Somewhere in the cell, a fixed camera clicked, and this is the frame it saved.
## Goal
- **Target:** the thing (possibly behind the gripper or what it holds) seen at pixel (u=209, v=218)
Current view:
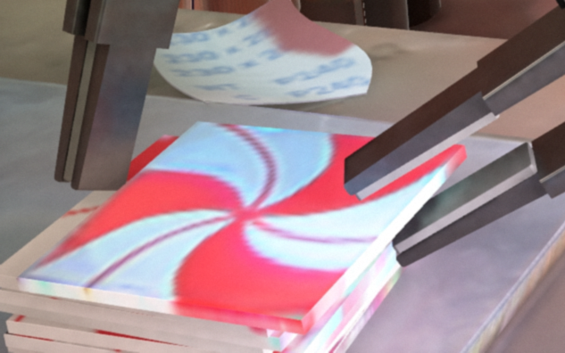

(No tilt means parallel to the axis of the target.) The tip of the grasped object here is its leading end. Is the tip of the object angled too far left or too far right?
Too far right

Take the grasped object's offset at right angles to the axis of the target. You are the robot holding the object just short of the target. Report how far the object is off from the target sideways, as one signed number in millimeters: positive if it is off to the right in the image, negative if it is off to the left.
+11.1 mm

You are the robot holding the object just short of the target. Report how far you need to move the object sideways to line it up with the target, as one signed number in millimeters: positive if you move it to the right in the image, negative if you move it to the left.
-11.1 mm

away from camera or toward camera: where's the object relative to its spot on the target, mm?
toward camera, 25.7 mm

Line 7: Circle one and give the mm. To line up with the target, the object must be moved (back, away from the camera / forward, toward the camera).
Back, away from the camera, 25.7 mm
